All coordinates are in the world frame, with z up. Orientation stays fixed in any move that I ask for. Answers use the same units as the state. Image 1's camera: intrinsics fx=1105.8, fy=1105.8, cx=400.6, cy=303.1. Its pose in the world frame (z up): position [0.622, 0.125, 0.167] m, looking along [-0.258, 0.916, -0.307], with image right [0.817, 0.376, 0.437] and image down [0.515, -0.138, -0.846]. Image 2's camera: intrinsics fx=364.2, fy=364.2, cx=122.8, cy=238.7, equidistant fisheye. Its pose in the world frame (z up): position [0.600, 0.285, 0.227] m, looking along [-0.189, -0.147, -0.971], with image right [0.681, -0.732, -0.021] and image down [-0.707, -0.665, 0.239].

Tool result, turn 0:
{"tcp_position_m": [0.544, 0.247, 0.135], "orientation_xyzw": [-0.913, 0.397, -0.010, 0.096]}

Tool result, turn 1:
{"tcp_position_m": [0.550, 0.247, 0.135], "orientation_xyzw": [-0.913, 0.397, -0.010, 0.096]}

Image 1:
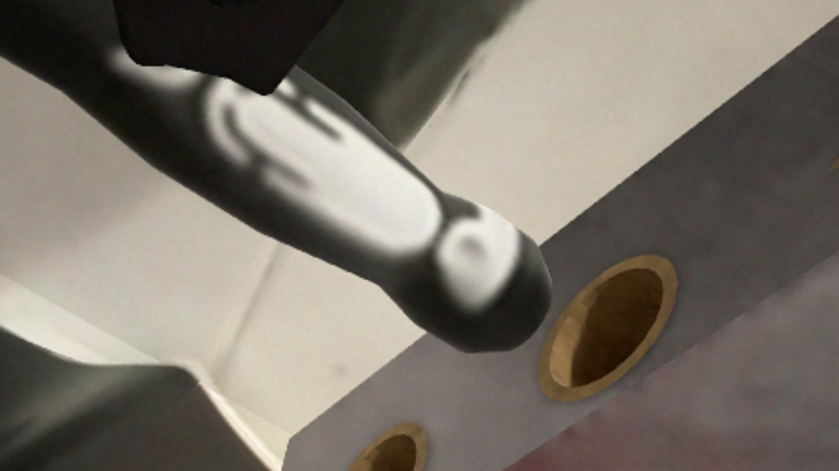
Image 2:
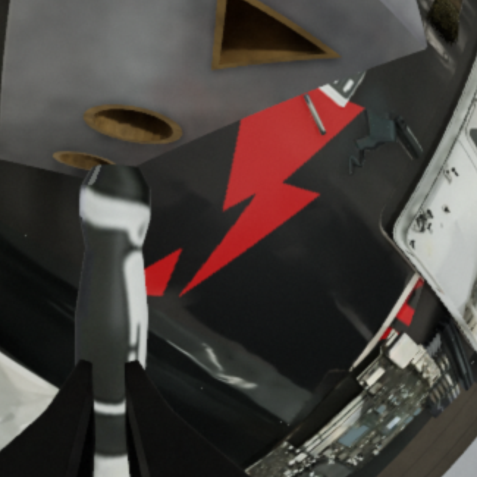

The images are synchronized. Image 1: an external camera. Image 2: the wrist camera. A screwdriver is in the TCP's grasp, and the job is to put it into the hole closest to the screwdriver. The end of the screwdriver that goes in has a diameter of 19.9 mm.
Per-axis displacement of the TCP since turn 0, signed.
[0.006, 0.000, 0.000]
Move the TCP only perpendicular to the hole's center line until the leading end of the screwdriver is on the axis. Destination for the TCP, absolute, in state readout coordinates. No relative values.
[0.553, 0.246, 0.142]
